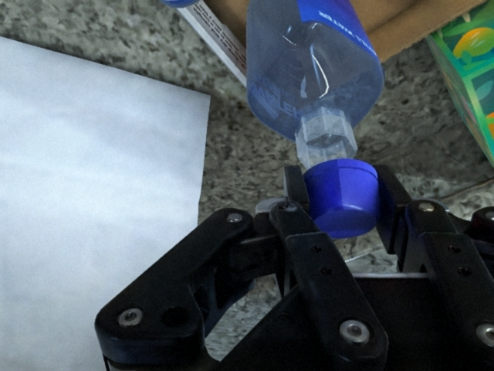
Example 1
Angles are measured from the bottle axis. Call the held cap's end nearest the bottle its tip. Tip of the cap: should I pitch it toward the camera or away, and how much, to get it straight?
Away, 11°
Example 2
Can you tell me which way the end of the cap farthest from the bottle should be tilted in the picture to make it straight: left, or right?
Right
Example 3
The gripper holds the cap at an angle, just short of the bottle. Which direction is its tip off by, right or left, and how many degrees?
Right, 4 degrees
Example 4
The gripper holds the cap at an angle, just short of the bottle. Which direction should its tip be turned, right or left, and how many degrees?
Left, 4 degrees
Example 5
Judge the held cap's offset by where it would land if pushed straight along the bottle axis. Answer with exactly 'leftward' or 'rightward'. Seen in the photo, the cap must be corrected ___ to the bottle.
leftward
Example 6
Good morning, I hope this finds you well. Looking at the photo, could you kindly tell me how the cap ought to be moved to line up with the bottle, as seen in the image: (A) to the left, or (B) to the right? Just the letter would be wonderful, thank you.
A
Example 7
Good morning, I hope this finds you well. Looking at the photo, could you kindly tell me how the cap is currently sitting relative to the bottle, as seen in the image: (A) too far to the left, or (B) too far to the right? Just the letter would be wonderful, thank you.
B
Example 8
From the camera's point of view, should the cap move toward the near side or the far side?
Toward the near side.
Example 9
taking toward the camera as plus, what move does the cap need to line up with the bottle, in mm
+3 mm
